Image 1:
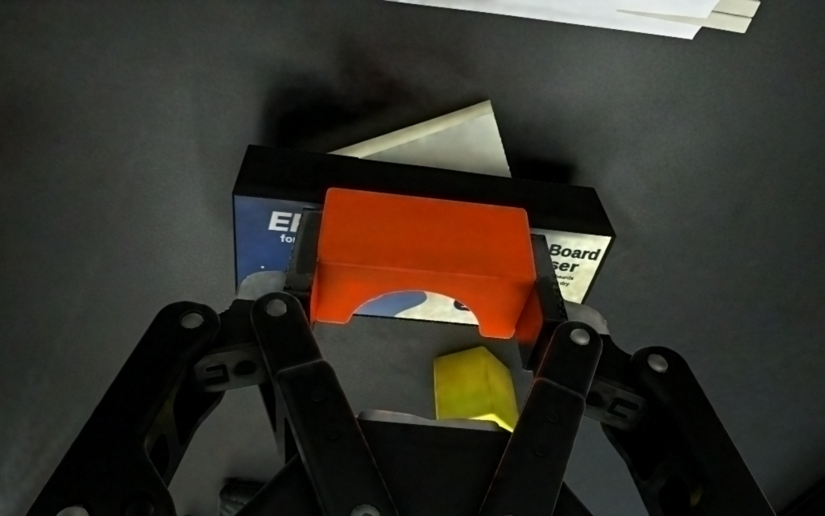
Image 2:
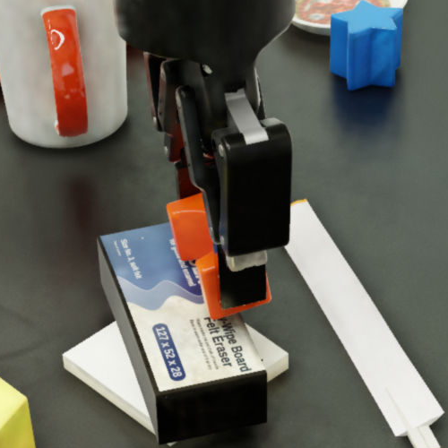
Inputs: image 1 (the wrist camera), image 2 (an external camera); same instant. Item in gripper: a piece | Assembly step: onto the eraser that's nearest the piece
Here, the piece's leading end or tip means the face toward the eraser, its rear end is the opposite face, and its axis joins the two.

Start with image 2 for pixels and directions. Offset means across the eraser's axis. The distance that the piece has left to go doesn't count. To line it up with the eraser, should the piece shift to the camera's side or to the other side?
the camera's side
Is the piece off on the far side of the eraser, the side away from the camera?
Yes
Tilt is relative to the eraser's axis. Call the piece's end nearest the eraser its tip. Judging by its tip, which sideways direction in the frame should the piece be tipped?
Left
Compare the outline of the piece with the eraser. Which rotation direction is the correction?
Clockwise
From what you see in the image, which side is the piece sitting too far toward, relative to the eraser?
The right
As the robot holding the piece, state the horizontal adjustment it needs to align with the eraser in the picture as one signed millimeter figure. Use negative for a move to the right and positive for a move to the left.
+21.8 mm
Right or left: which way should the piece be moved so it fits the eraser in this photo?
left
